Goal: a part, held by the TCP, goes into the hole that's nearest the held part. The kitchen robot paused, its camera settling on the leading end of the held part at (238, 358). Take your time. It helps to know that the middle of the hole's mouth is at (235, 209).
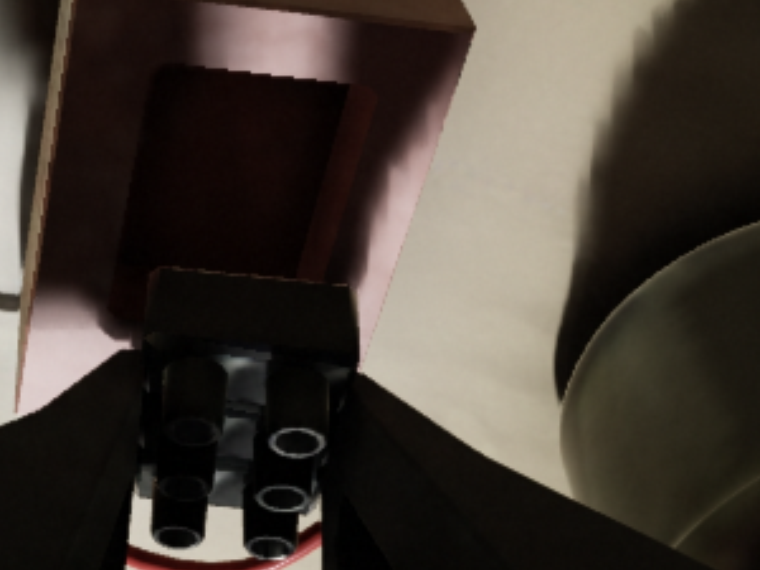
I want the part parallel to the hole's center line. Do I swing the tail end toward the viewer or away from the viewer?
Toward
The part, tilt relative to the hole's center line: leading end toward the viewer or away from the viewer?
Toward
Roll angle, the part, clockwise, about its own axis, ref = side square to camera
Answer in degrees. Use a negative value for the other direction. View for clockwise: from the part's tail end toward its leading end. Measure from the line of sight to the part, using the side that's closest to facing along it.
5
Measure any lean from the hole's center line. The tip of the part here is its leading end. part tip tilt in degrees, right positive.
9
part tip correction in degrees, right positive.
-9
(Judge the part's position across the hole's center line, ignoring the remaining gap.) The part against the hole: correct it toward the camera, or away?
toward the camera
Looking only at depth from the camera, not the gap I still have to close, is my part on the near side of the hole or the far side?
It's on the far side.
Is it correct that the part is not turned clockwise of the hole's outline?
Yes
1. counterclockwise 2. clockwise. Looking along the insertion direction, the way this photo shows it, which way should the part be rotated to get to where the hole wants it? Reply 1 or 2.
2
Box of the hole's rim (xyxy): [105, 61, 380, 336]
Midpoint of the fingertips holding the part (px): (234, 413)
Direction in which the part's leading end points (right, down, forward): [0.10, -0.72, 0.68]
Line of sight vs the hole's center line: 37 deg
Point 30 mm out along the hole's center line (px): (269, 411)
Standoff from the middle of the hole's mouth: 5.8 mm
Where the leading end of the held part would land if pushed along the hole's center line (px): (233, 322)
